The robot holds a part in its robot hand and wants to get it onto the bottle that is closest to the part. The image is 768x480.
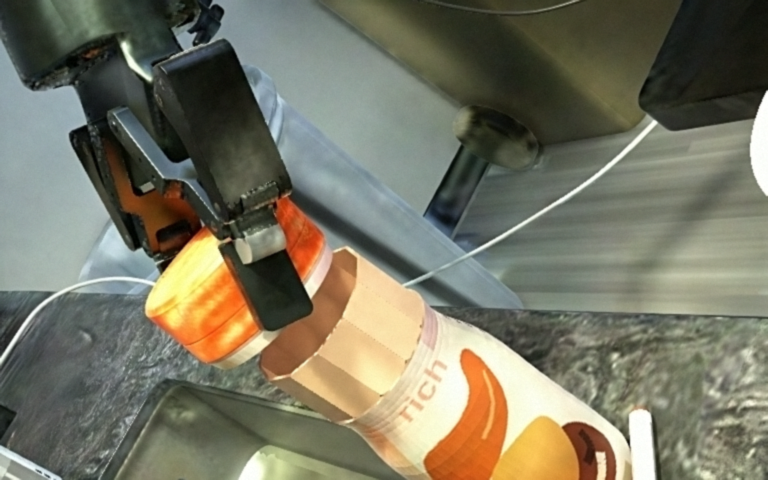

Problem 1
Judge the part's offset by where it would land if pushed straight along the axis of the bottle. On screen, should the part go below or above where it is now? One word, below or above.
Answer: above

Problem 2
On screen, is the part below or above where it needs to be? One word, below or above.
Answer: below

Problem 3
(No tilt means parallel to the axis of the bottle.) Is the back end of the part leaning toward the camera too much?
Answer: No

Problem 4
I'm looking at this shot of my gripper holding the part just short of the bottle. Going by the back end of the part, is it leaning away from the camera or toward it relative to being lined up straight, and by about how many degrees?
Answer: Away from the camera, 6°

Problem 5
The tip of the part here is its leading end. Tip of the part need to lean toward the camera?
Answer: No

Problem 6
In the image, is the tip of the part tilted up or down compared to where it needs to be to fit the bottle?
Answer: down

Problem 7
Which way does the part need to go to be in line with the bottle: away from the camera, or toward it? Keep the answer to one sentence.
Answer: It needs to go toward the camera.
